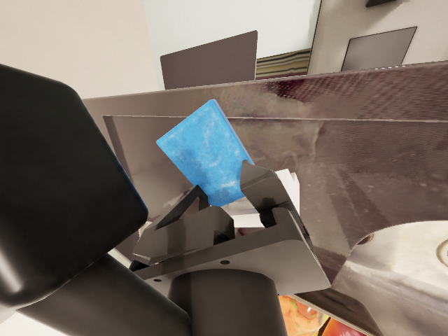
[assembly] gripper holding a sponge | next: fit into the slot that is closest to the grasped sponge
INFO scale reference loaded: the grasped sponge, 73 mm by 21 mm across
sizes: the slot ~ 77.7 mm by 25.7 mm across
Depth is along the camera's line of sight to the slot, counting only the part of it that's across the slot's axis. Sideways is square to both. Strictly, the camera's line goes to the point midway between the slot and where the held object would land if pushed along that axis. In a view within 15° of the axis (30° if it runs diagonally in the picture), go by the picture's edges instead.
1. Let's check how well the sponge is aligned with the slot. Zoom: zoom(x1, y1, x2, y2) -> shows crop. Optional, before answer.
zoom(150, 80, 300, 230)
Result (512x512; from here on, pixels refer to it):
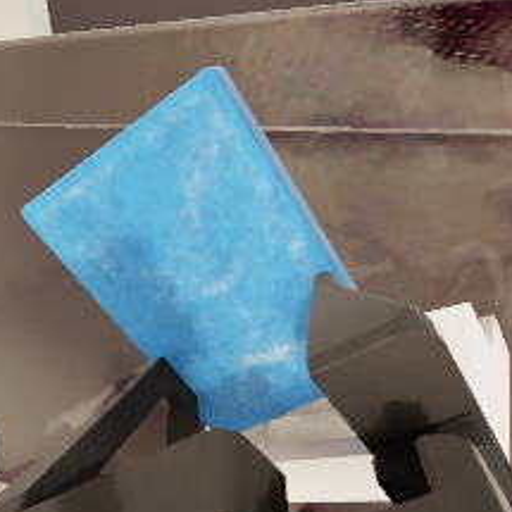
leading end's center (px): (302, 390)
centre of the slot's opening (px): (319, 412)
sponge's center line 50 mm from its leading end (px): (227, 290)
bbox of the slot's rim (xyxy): [234, 371, 416, 448]
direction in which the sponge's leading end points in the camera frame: [0.54, 0.76, 0.36]
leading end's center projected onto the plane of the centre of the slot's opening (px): (321, 415)
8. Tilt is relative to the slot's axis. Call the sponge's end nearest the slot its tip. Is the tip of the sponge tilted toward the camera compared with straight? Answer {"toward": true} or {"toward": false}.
{"toward": true}
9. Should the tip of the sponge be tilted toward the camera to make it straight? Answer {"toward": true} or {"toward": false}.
{"toward": false}
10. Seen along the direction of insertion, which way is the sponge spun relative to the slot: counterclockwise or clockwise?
It's spun counterclockwise.
